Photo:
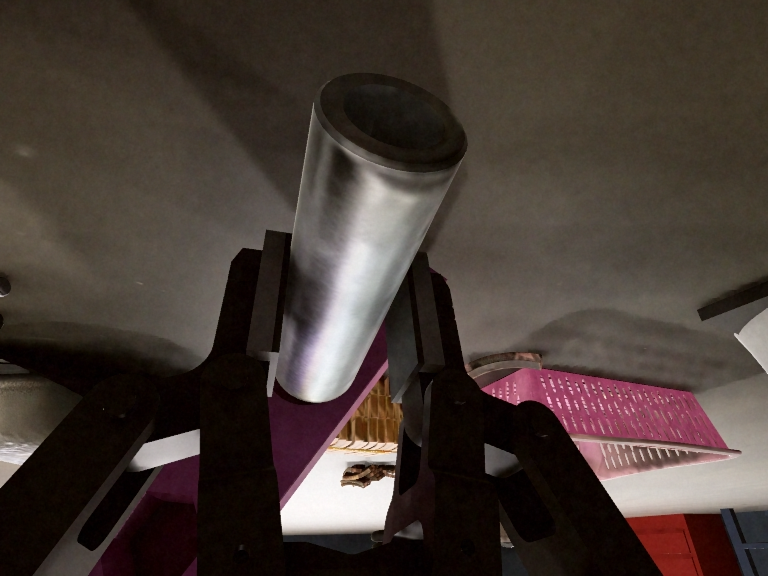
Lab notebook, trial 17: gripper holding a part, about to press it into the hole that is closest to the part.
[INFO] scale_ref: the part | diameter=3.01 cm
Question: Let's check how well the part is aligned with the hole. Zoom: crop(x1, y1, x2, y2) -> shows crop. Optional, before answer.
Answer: crop(140, 80, 590, 530)
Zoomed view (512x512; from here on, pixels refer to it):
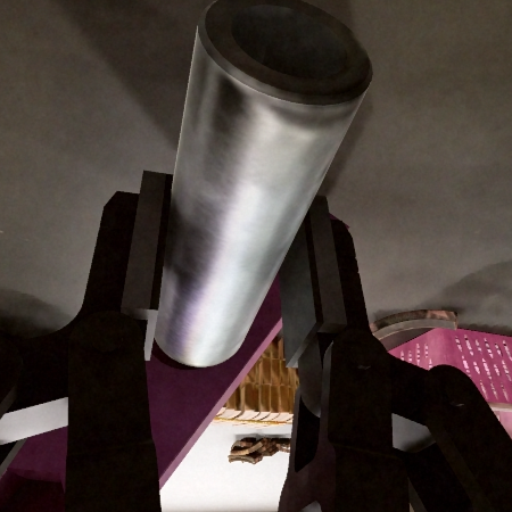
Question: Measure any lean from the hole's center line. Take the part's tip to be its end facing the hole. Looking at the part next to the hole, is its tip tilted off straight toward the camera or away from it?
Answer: Its tip is tilted off toward the camera.
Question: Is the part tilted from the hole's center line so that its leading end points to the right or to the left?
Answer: Left
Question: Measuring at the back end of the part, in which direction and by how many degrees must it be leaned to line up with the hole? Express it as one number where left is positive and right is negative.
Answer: +2.9°
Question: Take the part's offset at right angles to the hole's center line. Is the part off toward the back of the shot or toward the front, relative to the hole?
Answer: Toward the front
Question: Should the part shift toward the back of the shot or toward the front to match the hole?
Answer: Toward the back
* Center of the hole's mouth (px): (189,324)
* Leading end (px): (199,322)
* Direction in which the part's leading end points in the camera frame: [-0.26, 0.59, 0.76]
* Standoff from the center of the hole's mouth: 19.5 mm
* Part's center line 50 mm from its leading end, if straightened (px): (215,246)
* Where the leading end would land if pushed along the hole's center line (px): (195,342)
